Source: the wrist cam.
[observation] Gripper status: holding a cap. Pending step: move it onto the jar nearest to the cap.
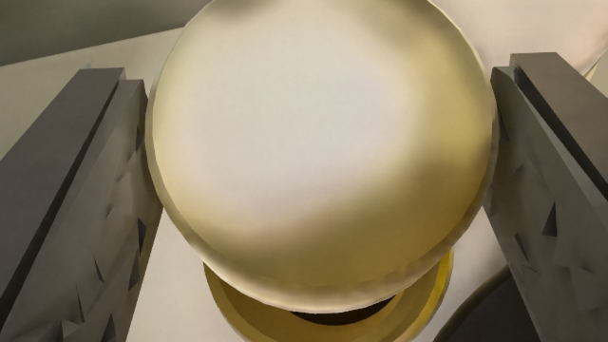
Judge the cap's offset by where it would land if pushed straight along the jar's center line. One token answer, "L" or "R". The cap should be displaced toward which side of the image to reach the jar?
L
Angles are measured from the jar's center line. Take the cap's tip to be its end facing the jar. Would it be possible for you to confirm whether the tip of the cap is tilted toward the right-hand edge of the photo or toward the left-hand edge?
It is tilted toward the left-hand edge.
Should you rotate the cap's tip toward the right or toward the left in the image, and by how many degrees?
Toward the right, 8°
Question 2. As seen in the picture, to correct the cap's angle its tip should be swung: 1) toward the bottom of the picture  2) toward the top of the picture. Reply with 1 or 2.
2
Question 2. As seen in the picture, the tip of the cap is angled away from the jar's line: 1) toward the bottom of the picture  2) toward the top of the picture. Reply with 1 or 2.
1
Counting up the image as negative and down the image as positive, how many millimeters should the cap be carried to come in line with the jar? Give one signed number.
+8.7 mm
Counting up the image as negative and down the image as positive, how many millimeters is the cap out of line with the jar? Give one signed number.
-8.7 mm
